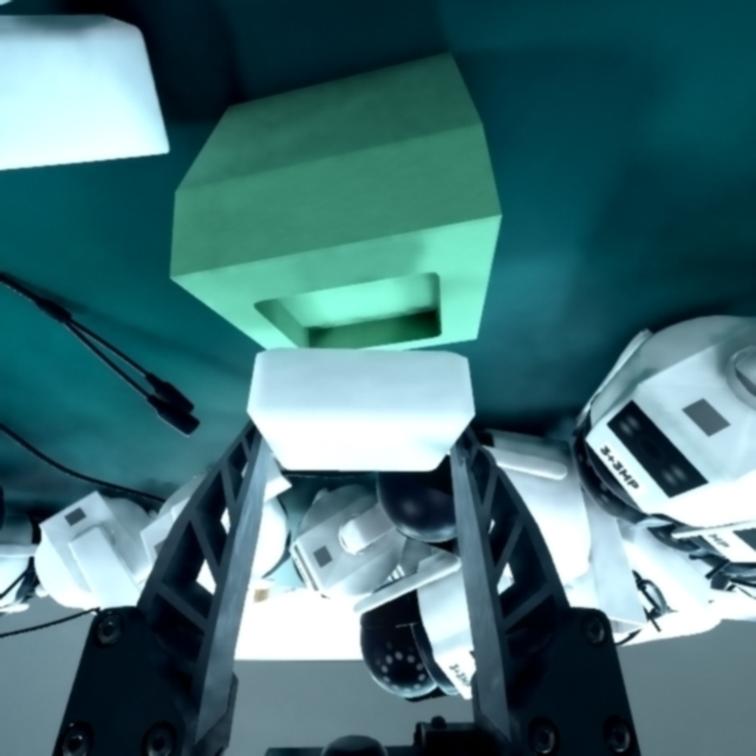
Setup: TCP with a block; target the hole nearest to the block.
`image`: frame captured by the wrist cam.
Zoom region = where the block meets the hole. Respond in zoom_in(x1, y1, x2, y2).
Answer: zoom_in(140, 110, 570, 540)
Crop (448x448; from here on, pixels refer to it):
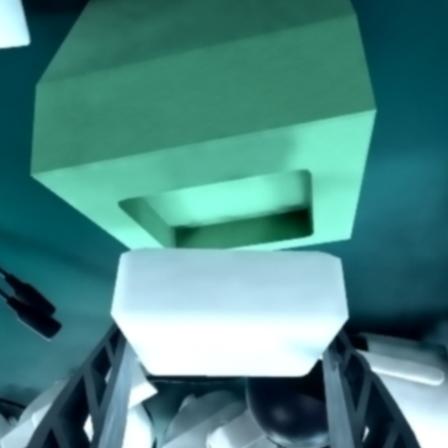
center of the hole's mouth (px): (228, 221)
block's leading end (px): (230, 289)
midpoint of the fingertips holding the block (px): (231, 303)
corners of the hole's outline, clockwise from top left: (112, 201), (311, 166), (313, 236), (174, 256)
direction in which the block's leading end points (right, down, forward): [-0.01, -0.88, 0.47]
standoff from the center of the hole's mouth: 29 mm
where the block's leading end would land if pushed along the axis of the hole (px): (224, 207)

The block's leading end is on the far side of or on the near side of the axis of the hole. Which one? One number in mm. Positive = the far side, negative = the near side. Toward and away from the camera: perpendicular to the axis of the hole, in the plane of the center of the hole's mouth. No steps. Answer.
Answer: -12

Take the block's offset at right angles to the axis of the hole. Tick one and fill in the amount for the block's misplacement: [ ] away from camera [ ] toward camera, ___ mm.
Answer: Toward camera, 12 mm

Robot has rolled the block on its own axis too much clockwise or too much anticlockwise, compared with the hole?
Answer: clockwise

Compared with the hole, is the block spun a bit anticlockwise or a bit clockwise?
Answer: clockwise

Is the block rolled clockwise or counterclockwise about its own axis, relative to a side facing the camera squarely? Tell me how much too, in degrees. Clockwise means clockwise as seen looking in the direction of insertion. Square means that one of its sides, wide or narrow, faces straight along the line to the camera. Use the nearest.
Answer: 1 degree clockwise

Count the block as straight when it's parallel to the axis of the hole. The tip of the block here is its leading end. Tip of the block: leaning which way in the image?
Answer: Right

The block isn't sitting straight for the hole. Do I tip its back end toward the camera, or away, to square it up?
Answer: Away

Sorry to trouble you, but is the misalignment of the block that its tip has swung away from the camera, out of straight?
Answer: Yes
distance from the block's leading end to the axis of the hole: 12 mm
